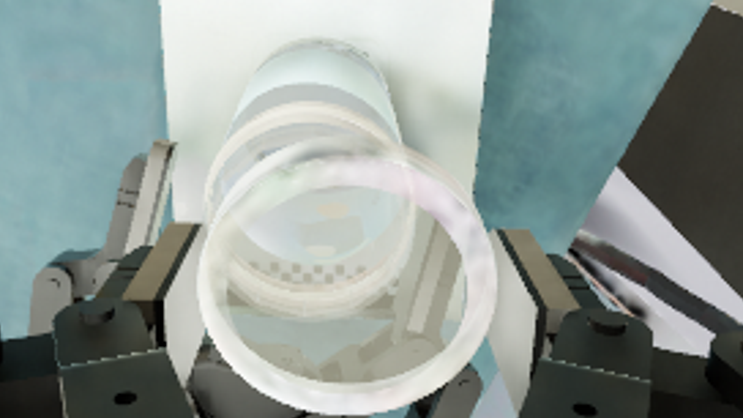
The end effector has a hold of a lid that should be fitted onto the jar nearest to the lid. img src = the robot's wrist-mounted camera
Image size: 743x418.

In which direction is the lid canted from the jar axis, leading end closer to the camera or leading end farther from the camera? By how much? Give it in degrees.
0 deg
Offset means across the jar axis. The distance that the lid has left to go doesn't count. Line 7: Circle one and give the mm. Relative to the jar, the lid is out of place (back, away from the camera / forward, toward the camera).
Forward, toward the camera, 8.6 mm
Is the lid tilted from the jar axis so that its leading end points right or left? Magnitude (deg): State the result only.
0 deg
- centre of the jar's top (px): (308, 228)
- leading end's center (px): (346, 268)
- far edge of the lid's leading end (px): (343, 384)
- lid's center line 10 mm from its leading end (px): (347, 294)
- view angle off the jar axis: 26 deg
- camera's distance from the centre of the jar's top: 18.9 cm
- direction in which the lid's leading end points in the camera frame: [0.02, -0.39, 0.92]
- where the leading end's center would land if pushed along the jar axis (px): (343, 196)
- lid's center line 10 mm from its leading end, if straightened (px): (347, 294)
